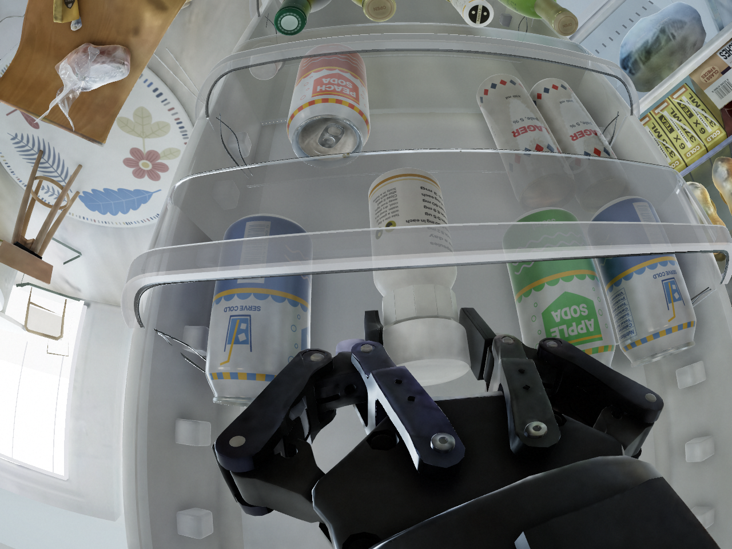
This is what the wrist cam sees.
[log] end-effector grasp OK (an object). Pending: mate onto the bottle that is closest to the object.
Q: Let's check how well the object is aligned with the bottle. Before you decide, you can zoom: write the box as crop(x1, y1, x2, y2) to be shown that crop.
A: crop(350, 240, 490, 380)
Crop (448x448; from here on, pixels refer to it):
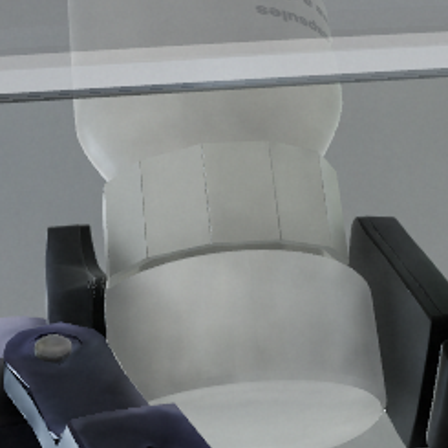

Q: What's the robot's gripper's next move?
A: Tilt the object's rear end 10° farther from the camera, pivoting on its leading end. Move the object 1 mm farther from the camera. Then push it straight on.
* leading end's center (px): (228, 315)
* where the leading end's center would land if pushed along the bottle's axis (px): (225, 279)
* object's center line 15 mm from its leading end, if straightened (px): (236, 411)
